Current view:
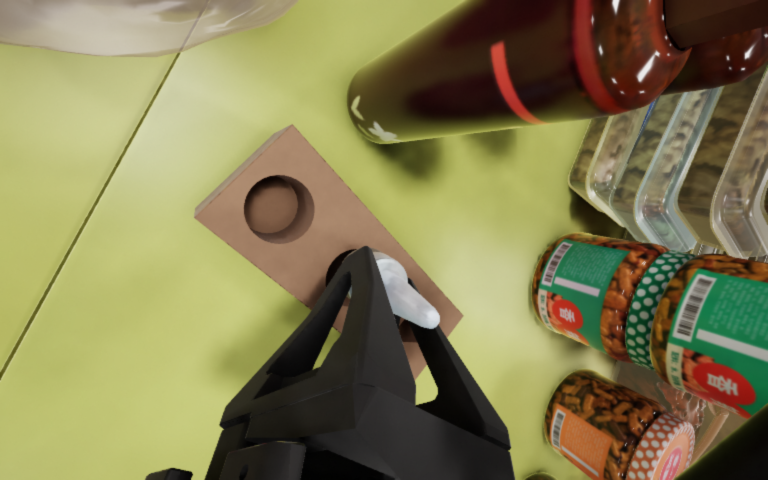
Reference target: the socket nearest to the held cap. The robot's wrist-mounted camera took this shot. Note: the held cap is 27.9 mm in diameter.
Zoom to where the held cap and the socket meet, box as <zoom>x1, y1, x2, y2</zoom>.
<zoom>300, 190, 460, 350</zoom>
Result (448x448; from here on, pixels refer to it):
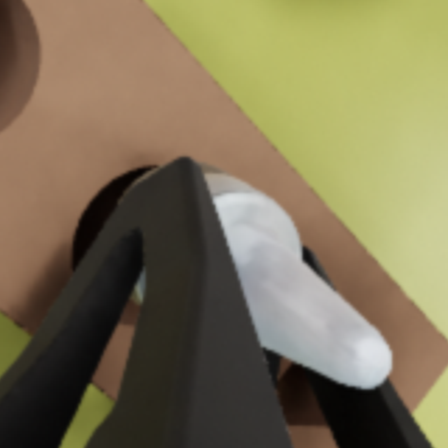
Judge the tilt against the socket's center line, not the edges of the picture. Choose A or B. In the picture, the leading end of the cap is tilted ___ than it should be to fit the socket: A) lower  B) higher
B
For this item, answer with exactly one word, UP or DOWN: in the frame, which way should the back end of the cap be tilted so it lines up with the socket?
UP
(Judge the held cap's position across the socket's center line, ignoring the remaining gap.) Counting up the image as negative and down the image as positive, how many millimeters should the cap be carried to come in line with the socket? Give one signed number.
+5.5 mm
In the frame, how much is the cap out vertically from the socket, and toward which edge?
5.5 mm, toward the top edge
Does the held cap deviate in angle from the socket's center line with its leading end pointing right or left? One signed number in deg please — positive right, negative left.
+0.3
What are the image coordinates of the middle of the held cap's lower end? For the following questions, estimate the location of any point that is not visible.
(178, 234)
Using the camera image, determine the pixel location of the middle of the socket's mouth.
(151, 246)
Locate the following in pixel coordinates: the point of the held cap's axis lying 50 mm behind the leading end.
(335, 342)
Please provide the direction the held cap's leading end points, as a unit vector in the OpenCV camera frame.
[-0.47, -0.20, 0.86]
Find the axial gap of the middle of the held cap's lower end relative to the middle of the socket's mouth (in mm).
11.7 mm
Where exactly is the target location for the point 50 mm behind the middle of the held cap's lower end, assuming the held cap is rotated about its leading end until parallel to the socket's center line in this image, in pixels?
(337, 333)
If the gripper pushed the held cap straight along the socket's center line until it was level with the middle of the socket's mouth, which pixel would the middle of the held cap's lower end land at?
(152, 218)
